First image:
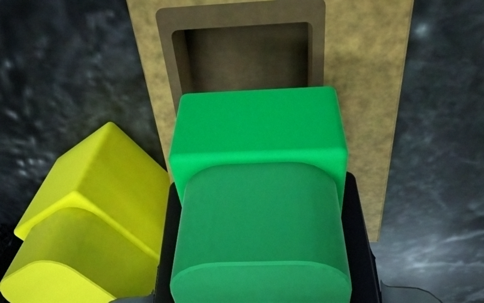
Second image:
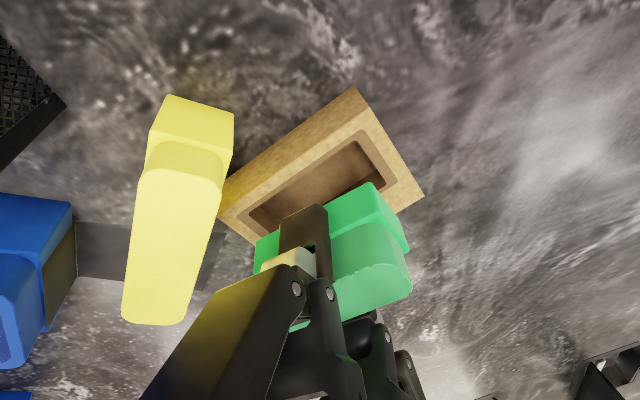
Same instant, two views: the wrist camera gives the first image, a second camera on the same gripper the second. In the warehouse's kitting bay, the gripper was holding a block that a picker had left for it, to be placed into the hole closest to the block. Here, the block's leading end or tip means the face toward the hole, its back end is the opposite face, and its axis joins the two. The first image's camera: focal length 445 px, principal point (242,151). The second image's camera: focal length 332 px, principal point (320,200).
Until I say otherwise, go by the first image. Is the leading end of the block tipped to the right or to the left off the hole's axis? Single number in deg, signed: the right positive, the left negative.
-1
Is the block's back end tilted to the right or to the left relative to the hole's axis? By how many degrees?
right, 1 deg
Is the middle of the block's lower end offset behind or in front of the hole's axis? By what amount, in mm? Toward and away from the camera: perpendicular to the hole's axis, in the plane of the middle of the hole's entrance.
behind, 1.7 mm
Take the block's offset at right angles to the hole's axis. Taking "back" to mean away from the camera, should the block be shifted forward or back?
forward
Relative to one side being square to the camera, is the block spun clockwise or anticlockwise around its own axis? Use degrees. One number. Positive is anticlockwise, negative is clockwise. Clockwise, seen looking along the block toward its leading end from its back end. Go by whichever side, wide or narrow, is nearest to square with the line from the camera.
3
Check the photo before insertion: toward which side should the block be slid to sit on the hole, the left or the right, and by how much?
The left, 4.2 mm
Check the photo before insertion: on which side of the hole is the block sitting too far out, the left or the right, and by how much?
The right, 4.2 mm
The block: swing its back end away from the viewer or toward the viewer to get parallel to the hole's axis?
toward
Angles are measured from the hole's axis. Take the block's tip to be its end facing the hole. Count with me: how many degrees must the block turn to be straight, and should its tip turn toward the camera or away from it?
7 degrees, away from the camera.
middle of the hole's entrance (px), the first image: (250,138)
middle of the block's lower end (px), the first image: (264,191)
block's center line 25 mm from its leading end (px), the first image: (265,282)
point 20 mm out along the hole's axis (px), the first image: (248,185)
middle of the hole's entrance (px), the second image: (318,198)
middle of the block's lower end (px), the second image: (326,231)
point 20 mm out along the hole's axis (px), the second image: (325,224)
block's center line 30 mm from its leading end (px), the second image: (333,285)
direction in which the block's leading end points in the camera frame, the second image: [-0.08, -0.68, 0.73]
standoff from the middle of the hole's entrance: 20.1 mm
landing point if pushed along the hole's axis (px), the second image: (319,205)
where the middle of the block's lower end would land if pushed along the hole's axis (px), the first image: (265,143)
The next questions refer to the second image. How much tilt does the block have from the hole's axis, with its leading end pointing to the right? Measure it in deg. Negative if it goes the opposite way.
7
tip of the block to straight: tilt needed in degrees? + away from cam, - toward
+3°
